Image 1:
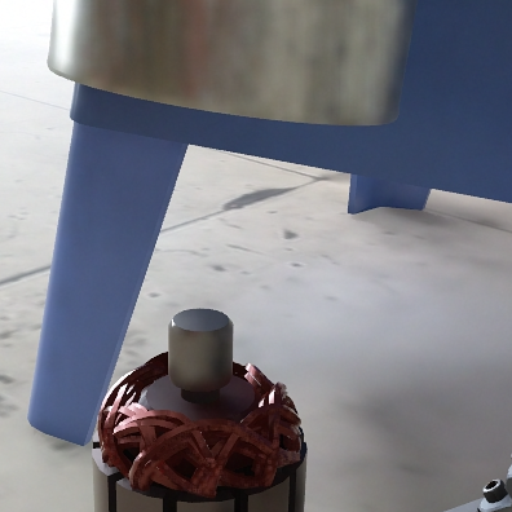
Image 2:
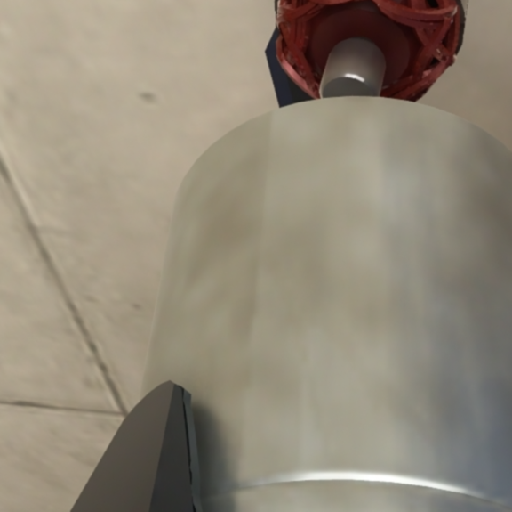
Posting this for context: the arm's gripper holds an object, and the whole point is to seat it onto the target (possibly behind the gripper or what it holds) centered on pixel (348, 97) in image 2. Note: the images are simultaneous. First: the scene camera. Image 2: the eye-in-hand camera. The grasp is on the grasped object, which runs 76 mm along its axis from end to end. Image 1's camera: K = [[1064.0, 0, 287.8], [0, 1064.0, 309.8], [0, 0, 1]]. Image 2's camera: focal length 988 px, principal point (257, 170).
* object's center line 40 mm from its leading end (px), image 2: (355, 467)
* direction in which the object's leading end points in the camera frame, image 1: [-0.15, 0.94, 0.30]
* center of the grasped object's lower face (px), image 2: (355, 239)
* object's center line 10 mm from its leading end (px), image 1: (233, 29)
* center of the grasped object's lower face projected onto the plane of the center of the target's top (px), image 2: (388, 86)
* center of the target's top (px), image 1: (201, 319)
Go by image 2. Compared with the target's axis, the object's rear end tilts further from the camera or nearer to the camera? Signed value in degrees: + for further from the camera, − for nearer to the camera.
-2
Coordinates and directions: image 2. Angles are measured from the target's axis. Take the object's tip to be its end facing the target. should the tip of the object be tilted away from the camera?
no
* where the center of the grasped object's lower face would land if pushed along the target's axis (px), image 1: (221, 302)
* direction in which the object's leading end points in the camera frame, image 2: [0.07, -0.69, 0.72]
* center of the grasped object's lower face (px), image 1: (225, 90)
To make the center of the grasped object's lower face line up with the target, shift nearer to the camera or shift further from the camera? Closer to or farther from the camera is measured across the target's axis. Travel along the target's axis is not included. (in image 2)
further
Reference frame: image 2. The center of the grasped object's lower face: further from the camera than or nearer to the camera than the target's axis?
nearer
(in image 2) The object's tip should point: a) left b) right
b
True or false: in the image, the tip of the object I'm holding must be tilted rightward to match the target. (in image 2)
True
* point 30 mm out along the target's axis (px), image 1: (202, 154)
